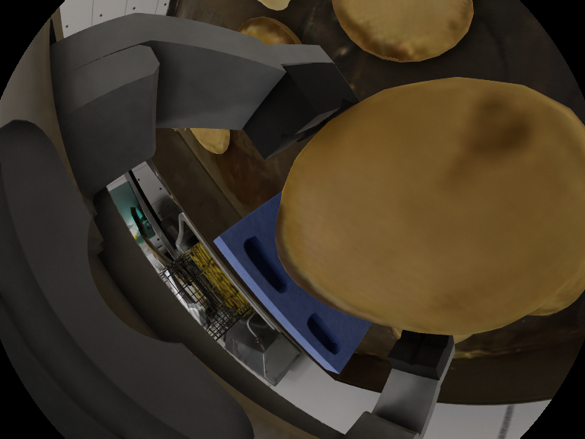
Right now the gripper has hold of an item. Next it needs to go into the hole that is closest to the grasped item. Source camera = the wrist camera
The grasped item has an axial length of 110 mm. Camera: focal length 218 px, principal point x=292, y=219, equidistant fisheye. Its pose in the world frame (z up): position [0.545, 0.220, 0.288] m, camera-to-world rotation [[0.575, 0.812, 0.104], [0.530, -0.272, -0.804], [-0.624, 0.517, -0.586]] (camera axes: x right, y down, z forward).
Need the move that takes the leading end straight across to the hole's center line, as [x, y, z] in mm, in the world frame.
[0.4, 0.0, -12.1]

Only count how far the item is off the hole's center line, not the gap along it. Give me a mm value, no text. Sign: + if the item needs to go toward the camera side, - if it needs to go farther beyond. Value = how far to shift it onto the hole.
-10.6

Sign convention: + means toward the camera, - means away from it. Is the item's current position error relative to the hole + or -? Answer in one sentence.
The error is +.

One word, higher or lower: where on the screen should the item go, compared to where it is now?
higher

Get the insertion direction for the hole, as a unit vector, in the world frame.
[0.00, -1.00, 0.00]

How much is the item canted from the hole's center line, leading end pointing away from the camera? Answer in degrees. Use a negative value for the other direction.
5

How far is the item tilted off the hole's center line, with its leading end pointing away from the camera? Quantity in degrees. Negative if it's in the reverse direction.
5

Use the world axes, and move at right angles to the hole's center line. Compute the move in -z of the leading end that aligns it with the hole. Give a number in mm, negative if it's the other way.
12.1

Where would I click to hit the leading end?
x=293, y=272

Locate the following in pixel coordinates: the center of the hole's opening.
x=267, y=265

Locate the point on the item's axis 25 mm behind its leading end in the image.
x=324, y=267

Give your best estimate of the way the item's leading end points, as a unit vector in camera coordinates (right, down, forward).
[-0.46, 0.28, 0.85]

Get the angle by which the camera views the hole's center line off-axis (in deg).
26

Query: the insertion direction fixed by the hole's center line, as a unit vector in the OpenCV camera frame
[-0.53, 0.27, 0.80]

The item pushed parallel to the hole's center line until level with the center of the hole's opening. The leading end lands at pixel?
x=254, y=276

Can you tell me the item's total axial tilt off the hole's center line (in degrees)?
5
